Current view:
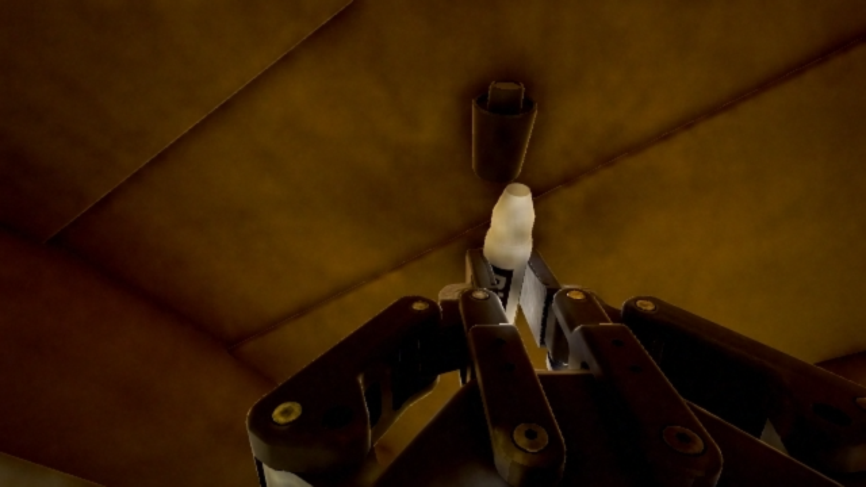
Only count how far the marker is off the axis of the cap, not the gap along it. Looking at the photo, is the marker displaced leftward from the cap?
No

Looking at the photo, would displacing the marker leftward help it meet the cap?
Yes

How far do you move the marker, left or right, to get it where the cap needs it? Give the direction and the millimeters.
8 mm left

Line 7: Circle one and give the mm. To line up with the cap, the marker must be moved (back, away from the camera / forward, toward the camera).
Back, away from the camera, 2 mm
